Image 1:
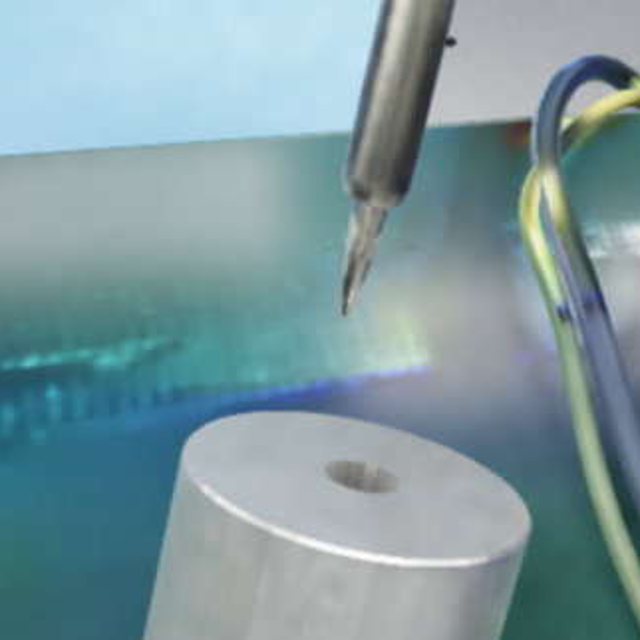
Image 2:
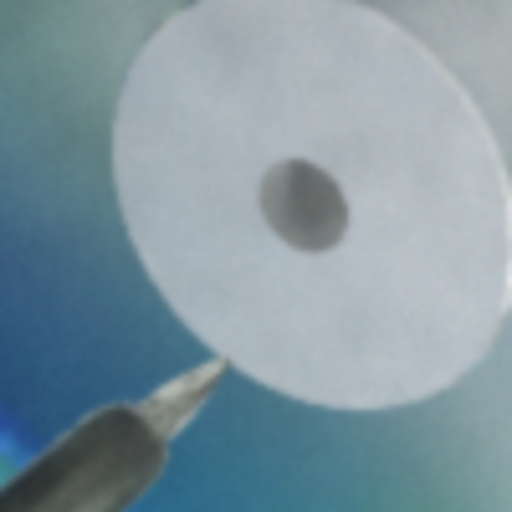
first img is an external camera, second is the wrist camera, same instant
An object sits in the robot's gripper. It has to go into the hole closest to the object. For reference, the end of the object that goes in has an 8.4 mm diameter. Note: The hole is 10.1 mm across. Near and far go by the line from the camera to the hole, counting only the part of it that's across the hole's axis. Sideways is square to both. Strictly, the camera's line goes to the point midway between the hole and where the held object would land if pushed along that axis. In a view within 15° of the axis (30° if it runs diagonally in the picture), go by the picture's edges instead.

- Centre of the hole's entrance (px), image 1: [362, 476]
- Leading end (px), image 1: [345, 315]
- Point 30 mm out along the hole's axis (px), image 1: [417, 254]
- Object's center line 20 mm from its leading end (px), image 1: [382, 158]
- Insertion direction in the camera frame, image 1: [-0.25, 0.94, 0.23]
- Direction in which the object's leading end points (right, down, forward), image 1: [-0.25, 0.95, 0.20]
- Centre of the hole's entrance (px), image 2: [303, 206]
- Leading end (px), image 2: [226, 360]
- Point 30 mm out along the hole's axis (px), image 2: [136, 341]
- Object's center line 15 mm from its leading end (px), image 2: [135, 437]
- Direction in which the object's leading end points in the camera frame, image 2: [0.57, -0.48, 0.67]
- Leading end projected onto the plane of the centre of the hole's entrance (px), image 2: [332, 268]
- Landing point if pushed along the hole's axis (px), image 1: [310, 464]
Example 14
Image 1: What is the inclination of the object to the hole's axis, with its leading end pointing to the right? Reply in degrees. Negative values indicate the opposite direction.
0
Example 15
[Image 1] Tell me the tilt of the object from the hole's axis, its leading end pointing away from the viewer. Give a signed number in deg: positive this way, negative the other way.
-2
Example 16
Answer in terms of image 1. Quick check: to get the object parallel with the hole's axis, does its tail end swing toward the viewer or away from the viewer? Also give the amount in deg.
2° toward
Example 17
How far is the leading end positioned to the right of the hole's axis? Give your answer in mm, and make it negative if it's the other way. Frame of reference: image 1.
-6.9
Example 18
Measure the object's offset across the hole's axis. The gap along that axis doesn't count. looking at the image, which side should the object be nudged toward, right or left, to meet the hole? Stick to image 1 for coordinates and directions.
right
